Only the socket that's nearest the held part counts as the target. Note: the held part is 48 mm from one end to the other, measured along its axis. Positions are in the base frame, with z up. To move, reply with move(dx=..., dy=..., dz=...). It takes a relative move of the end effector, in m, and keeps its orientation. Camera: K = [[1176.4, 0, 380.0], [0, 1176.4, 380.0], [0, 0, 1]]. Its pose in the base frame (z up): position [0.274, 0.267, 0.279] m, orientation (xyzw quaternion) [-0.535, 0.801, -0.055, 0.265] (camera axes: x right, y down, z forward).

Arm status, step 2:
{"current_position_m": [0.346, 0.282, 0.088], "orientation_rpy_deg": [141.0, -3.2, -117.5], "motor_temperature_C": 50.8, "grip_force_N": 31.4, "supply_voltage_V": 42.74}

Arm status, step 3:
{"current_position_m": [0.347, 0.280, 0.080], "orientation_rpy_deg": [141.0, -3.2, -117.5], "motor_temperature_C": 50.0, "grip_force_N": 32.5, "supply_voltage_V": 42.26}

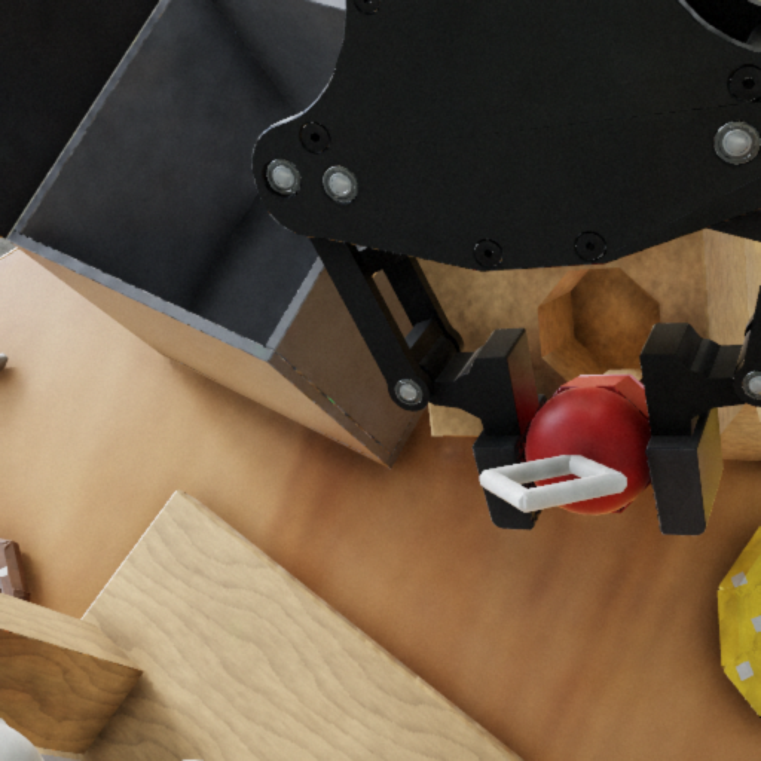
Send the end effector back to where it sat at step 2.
move(dx=-0.001, dy=0.002, dz=0.008)
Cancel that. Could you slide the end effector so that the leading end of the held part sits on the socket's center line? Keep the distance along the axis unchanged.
move(dx=0.014, dy=-0.003, dz=0.010)
